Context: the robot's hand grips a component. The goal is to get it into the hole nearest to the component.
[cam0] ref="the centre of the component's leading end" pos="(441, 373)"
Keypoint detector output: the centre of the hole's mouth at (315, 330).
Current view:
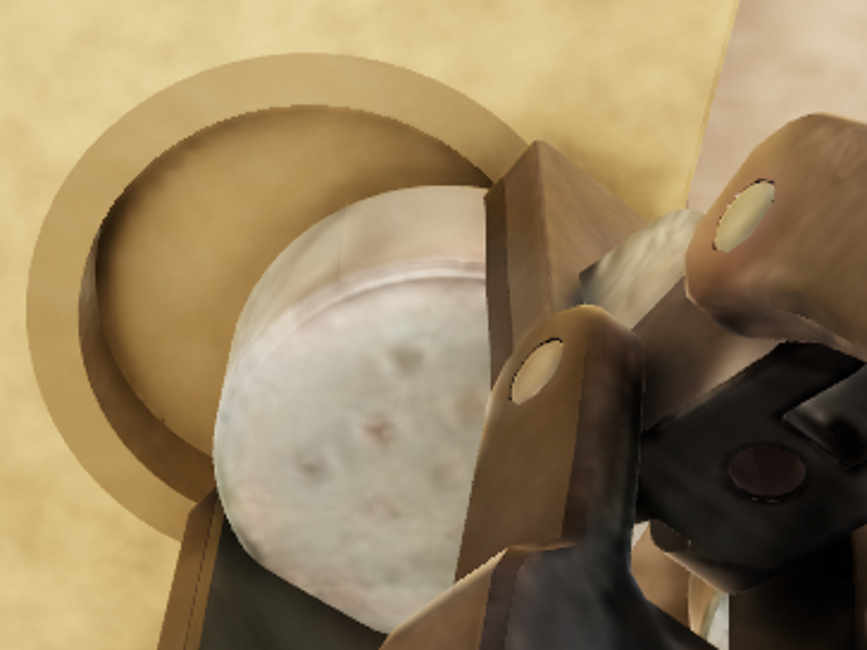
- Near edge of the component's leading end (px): (457, 179)
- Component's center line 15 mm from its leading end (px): (442, 462)
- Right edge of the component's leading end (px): (653, 384)
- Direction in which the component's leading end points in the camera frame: [-0.05, -0.48, 0.88]

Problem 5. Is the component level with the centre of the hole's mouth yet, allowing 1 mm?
No
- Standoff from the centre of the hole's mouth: 4.6 mm
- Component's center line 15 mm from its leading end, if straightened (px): (442, 452)
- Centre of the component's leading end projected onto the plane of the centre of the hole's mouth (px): (441, 351)

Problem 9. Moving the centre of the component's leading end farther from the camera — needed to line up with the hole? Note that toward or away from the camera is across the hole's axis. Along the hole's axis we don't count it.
No

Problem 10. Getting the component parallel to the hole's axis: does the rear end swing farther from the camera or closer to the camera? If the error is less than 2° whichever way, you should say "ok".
Closer

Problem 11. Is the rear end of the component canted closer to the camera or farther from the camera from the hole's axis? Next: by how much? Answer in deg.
Farther, 4°
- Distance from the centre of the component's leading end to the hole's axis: 12.5 mm
